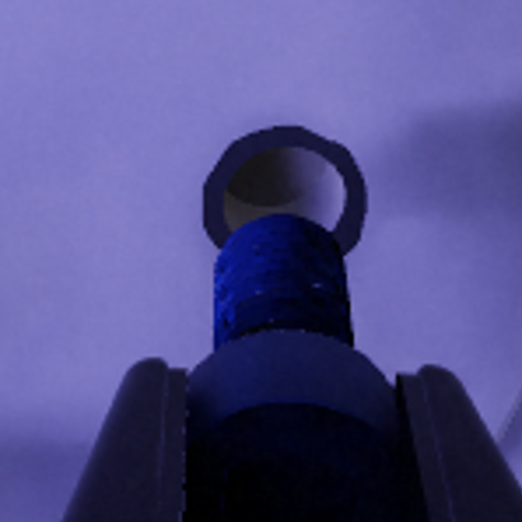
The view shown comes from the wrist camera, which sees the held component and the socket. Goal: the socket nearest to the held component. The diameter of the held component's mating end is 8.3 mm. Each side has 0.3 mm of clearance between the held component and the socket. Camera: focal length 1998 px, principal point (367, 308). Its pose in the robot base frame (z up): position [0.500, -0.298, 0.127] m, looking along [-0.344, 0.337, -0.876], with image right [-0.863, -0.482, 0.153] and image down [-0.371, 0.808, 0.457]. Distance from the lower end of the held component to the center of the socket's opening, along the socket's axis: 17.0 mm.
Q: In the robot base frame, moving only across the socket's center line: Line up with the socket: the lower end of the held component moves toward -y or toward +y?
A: +y
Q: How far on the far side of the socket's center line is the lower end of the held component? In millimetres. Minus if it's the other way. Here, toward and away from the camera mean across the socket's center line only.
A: -3.8
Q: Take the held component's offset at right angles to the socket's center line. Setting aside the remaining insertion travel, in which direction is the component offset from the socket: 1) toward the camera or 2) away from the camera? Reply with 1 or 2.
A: 1
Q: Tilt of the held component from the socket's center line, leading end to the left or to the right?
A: Right
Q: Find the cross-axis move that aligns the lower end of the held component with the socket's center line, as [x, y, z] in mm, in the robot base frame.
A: [-3.6, 1.9, 0.0]
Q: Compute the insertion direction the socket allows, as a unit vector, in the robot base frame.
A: [0.00, 0.00, -1.00]
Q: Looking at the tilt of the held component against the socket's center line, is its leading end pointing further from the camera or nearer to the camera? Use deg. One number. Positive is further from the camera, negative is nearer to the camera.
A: +2
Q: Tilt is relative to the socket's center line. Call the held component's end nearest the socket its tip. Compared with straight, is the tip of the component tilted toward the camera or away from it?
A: The tip is tilted 2° away from the camera.
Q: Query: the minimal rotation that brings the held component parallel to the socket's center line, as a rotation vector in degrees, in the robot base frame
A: [2, -6, 0]
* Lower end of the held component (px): (280, 269)
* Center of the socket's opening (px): (285, 204)
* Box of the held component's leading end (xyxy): [214, 209, 345, 328]
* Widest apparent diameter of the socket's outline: 124 px
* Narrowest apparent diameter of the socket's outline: 112 px
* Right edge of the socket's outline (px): (345, 188)
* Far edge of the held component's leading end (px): (295, 326)
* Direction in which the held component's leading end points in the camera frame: [-0.04, -0.45, 0.89]
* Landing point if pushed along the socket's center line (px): (252, 162)
